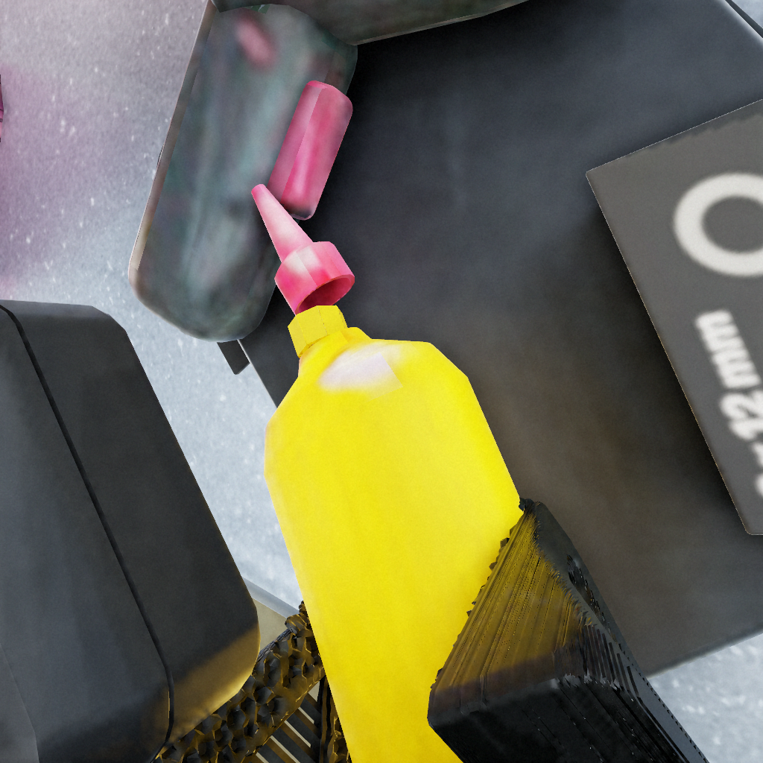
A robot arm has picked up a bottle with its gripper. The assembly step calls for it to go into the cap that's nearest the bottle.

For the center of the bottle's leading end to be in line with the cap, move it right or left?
Right

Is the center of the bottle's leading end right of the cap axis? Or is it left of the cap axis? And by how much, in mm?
5.6 mm left

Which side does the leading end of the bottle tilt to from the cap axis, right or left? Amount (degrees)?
10 deg right

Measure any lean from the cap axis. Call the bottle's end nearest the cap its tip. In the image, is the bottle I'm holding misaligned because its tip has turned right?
Yes

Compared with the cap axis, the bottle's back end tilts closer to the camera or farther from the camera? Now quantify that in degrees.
10 deg closer

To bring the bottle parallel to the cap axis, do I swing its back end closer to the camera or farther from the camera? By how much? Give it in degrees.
10 deg farther

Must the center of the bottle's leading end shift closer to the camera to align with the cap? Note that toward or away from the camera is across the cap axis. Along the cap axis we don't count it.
No

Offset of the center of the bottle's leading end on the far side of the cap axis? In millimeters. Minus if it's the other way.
-2.7
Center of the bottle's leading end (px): (315, 320)
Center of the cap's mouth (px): (324, 296)
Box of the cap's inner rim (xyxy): [298, 277, 350, 313]
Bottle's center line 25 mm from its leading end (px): (344, 402)
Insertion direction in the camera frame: [-0.52, -0.84, 0.16]
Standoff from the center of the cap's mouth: 5.3 mm
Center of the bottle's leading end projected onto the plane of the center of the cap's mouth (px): (305, 303)
